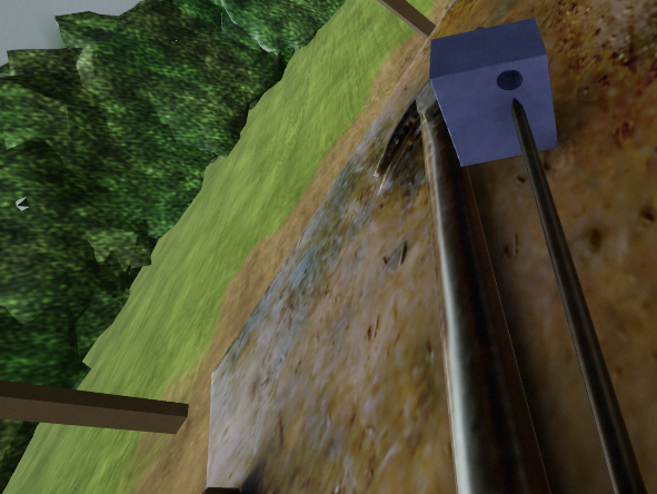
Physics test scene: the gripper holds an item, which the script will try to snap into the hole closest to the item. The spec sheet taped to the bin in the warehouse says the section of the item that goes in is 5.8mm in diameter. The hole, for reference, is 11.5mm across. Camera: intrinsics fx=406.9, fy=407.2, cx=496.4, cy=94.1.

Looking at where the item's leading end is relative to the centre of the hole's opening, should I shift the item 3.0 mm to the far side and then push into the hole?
Not yet. That move goes the wrong way. Tilt the item's rear end 2 degrees left and 6 degrees to the far side, pivoting on its leading end. Move the item 3.0 mm to the near side. Then push it straight in.
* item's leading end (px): (514,98)
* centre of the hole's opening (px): (509,80)
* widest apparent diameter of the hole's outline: 26 px
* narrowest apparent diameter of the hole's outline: 21 px
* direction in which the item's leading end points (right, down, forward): [-0.12, -0.54, 0.83]
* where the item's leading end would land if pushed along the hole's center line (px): (511,85)
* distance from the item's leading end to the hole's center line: 3.1 mm
